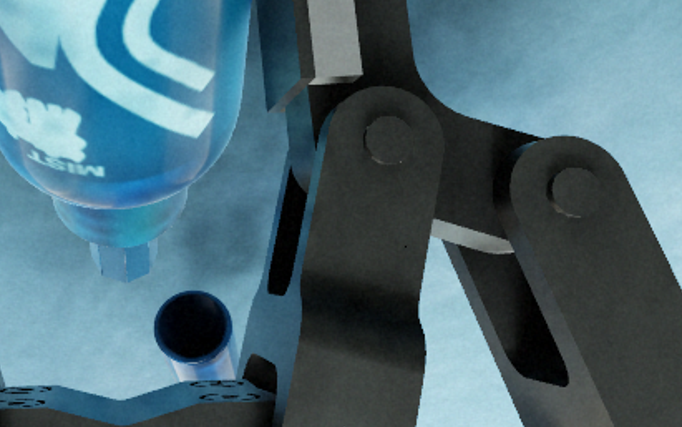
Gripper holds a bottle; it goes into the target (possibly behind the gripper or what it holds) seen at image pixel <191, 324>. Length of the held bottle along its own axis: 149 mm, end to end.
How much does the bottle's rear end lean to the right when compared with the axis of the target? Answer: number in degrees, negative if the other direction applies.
9
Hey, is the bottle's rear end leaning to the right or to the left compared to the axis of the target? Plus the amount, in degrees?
right, 9 degrees
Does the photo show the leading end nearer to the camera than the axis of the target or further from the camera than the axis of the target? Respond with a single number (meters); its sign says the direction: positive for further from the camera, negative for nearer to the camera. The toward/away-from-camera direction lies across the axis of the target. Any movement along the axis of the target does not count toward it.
0.0048
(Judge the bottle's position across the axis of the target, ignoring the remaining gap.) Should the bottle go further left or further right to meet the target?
right
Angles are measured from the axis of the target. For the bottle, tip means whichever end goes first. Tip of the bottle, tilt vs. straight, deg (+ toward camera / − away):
-3°
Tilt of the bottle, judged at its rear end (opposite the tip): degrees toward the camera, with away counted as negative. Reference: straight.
3°
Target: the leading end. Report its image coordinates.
(124, 252)
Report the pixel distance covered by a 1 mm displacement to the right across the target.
4.4
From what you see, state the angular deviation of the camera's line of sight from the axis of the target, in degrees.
26 degrees
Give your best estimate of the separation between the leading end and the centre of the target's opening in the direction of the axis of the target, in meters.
0.0309 m
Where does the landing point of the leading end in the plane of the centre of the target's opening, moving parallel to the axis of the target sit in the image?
(151, 318)
